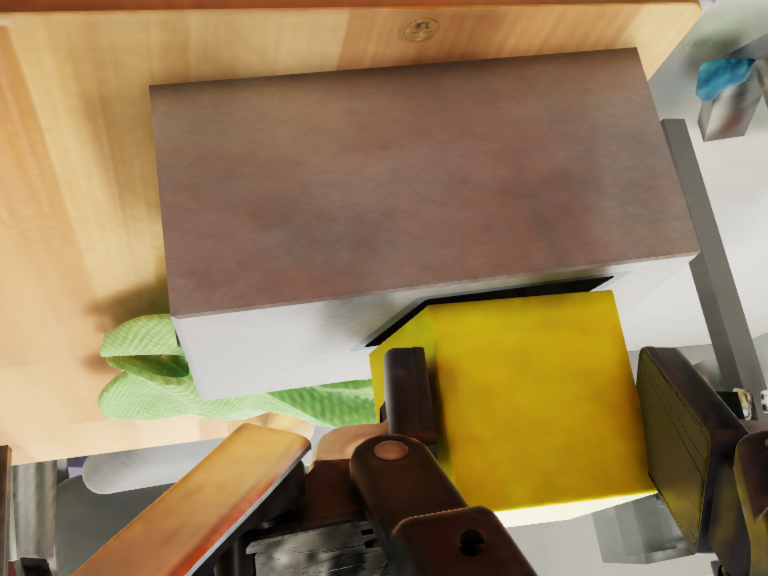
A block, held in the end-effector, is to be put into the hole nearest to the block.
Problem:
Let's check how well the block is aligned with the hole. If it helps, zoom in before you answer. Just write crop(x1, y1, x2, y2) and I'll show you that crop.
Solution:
crop(230, 80, 700, 550)
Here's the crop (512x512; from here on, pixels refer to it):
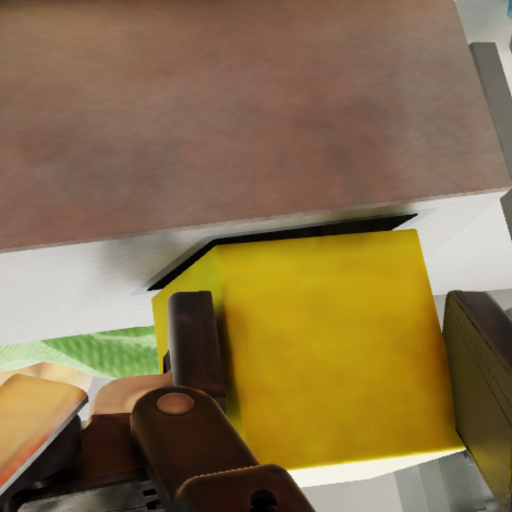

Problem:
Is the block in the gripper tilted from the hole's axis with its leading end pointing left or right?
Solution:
Right

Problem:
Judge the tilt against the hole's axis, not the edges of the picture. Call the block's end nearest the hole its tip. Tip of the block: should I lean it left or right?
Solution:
Left.

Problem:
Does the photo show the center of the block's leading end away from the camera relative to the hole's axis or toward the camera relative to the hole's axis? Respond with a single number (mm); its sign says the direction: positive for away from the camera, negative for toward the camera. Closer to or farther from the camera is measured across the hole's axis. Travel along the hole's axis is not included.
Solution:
-1.6

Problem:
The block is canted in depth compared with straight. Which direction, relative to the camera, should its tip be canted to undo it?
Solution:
Toward the camera

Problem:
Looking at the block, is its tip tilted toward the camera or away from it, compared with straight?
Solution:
away
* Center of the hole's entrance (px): [276, 254]
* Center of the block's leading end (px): [277, 264]
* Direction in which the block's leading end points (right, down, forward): [-0.13, -0.92, 0.38]
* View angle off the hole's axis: 74 degrees
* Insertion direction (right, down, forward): [-0.17, -0.93, 0.33]
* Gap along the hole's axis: 2.6 mm
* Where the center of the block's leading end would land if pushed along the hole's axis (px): [275, 252]
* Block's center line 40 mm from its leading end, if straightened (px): [323, 472]
